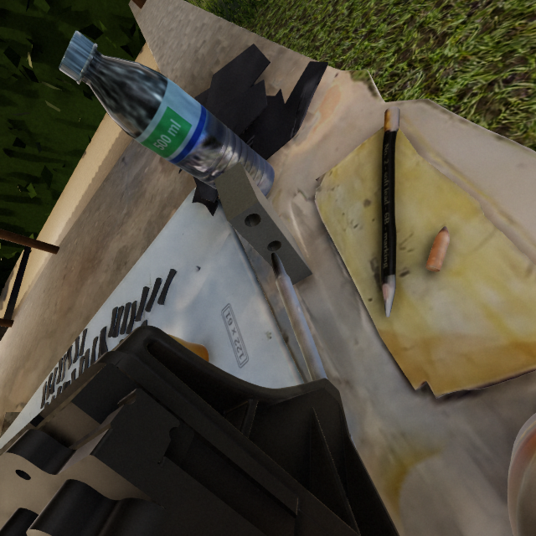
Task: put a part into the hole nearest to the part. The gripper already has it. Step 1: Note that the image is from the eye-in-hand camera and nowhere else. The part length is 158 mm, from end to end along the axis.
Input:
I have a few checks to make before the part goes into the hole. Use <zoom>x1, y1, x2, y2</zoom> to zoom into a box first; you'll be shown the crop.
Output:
<zoom>220, 210, 320, 310</zoom>
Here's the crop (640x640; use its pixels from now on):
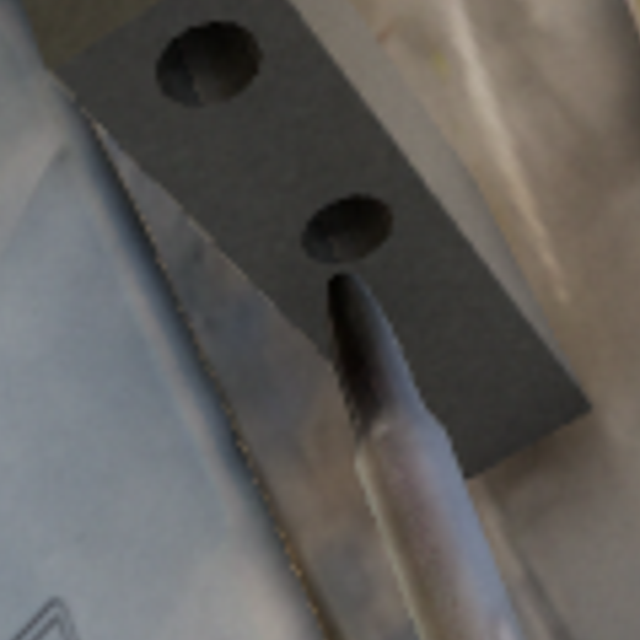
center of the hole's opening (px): [347, 231]
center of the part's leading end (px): [341, 279]
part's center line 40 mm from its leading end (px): [451, 585]
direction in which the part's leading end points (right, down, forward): [-0.26, -0.80, 0.54]
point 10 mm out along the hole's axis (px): [375, 292]
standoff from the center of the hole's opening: 8.4 mm
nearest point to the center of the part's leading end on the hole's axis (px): [370, 282]
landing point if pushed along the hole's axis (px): [319, 227]

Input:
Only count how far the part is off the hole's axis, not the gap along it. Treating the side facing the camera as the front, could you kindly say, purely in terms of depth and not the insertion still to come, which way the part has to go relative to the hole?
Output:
Toward the back

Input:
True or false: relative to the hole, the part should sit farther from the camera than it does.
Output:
True

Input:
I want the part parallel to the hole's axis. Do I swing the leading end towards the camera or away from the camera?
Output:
away

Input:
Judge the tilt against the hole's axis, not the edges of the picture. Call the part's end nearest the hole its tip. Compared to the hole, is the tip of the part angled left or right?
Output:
Right.

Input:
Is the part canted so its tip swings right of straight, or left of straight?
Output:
Right
